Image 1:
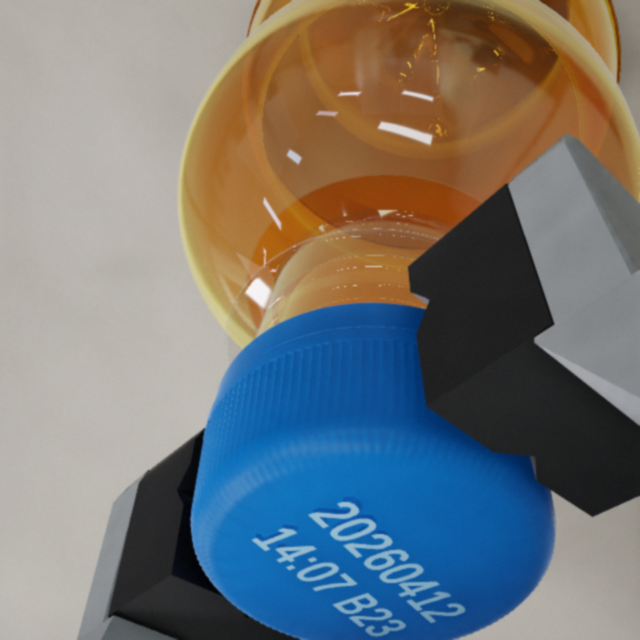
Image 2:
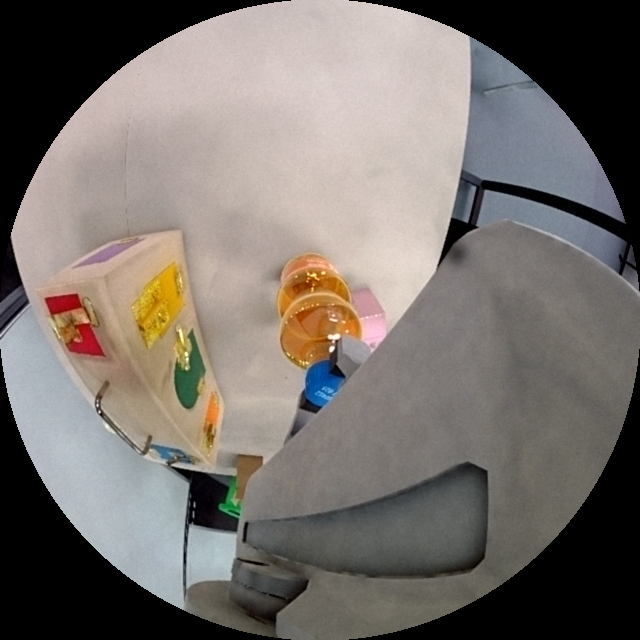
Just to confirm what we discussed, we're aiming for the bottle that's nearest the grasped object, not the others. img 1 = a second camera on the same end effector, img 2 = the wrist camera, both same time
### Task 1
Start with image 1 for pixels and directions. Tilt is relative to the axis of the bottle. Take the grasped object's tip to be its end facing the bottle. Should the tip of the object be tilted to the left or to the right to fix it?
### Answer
The tip should be tilted to the right.
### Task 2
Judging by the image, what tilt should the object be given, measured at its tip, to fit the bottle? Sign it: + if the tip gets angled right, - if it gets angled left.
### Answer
6°
